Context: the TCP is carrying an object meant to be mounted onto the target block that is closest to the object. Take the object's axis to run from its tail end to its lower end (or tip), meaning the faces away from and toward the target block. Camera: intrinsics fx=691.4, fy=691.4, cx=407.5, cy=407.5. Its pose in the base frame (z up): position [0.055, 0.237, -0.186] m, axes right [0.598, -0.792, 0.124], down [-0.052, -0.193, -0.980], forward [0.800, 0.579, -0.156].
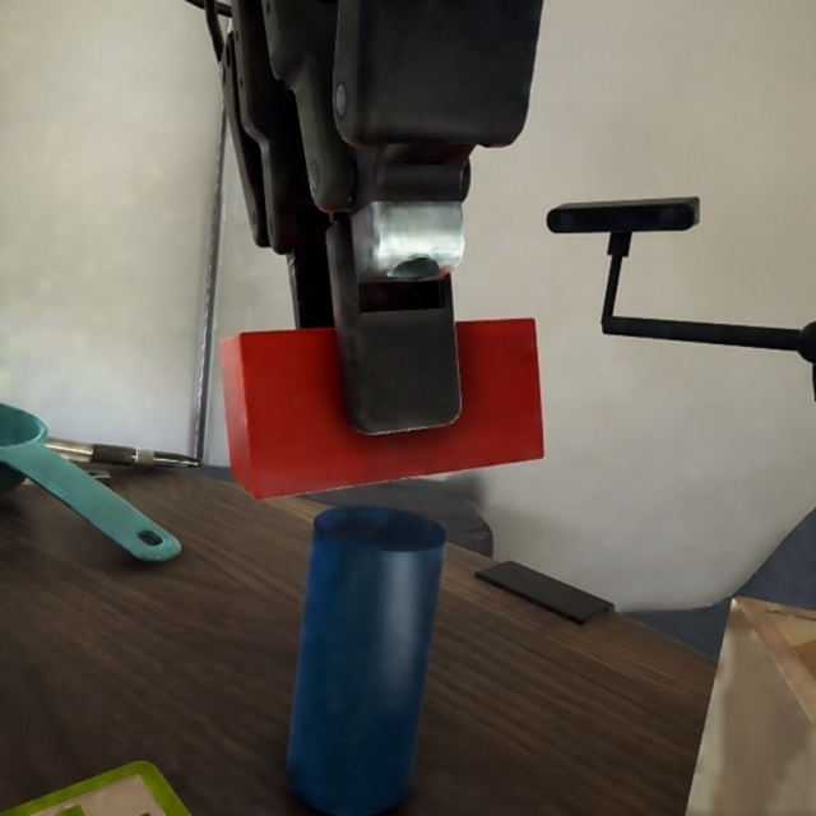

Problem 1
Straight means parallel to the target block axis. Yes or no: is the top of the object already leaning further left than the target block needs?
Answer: yes
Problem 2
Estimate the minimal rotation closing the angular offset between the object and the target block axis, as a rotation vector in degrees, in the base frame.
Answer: [12, 3, 0]
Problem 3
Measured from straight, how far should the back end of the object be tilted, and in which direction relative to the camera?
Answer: 5°, toward the camera
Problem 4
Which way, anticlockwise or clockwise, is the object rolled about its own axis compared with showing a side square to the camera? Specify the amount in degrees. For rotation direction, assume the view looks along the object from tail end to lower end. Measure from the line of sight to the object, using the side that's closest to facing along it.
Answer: anticlockwise, 20 degrees
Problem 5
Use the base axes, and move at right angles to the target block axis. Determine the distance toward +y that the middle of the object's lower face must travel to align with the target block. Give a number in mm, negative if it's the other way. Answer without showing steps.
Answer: 2
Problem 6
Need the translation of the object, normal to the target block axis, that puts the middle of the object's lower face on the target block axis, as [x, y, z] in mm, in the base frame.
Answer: [3.3, 2.0, 0.0]
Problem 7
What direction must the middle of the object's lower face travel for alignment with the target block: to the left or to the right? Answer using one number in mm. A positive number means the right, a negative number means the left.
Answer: 0
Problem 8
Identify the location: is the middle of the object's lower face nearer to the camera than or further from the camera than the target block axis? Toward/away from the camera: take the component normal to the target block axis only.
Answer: nearer
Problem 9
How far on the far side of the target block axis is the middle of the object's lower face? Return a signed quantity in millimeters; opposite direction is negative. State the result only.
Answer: -4
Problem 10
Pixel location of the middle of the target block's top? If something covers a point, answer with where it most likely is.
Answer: (381, 525)
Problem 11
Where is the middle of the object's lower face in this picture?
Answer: (386, 468)
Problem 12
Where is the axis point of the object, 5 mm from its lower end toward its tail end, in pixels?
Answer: (384, 445)
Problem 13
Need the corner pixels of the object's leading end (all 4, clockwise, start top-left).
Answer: (231, 478), (478, 445), (545, 459), (255, 501)
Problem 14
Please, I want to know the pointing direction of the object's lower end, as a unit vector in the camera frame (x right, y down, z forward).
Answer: [0.07, 0.99, 0.08]
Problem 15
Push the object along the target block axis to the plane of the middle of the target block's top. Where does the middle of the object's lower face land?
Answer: (378, 531)
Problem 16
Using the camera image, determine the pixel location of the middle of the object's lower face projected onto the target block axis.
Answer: (388, 464)
